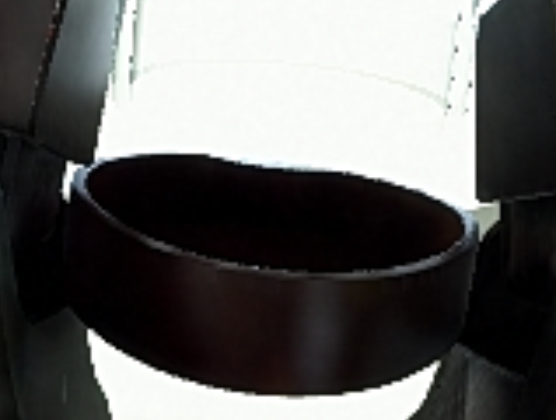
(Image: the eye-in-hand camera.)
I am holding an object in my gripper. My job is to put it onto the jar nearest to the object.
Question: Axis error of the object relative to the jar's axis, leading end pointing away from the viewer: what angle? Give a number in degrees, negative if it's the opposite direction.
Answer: +10
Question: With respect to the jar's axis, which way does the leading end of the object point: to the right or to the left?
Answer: right
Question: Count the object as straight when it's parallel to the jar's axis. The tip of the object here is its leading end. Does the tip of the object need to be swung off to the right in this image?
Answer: No.
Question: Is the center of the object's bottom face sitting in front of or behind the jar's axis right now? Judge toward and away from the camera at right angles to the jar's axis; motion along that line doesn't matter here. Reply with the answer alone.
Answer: in front
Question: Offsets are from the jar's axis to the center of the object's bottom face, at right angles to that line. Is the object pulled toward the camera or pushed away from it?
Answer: pulled
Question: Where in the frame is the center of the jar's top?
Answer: (288, 101)
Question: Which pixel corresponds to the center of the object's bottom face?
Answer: (276, 201)
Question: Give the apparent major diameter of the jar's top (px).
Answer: 356 px
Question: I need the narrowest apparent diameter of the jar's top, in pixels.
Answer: 106 px
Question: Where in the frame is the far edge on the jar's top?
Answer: (292, 61)
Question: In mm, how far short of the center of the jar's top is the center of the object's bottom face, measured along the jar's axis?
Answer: 11.1 mm
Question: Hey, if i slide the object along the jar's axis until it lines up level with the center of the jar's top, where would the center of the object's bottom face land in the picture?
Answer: (285, 109)
